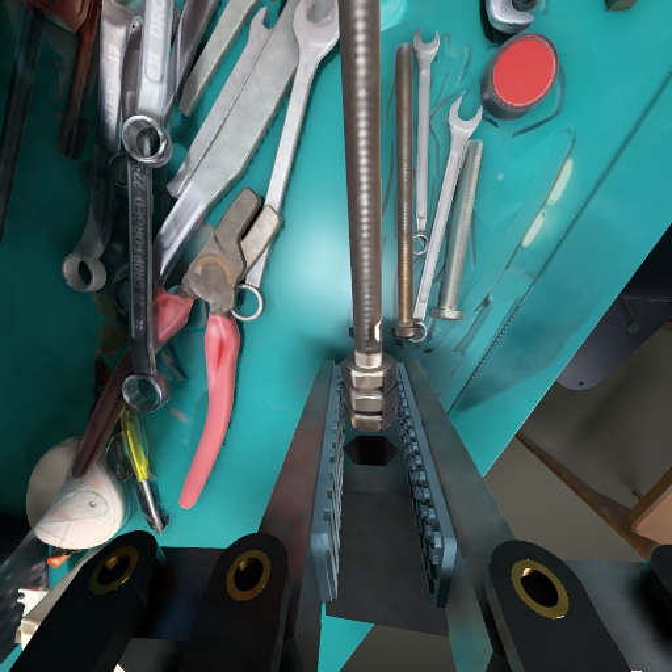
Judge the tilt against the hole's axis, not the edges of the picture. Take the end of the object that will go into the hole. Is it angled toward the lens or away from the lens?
Away from the lens
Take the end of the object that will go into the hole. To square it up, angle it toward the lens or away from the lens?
Toward the lens
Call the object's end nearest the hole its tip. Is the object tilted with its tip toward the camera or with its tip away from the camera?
It's tilted 11° with its tip away from the camera.
